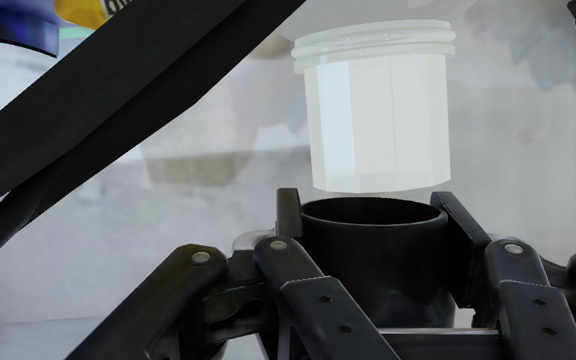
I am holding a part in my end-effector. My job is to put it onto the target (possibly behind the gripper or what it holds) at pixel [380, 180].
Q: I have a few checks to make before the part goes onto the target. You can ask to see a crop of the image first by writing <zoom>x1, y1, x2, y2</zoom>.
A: <zoom>230, 50, 540, 360</zoom>
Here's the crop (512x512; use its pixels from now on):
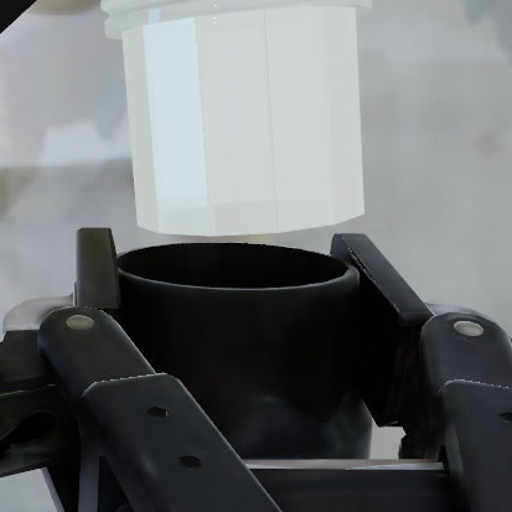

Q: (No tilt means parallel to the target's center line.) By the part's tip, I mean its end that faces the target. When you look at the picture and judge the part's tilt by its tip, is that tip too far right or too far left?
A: The tip is too far right.

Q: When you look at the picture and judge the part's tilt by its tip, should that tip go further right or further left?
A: The tip should go further left.

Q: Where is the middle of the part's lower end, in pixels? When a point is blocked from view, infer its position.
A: (228, 262)

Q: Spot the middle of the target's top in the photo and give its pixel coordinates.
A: (248, 215)

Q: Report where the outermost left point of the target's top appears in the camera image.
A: (138, 222)

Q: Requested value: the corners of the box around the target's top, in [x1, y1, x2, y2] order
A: [140, 199, 363, 236]

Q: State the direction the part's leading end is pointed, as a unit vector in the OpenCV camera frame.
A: [-0.01, -0.99, -0.14]

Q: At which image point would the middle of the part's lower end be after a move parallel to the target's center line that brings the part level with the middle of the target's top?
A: (225, 217)

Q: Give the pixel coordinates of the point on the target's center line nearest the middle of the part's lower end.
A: (251, 260)
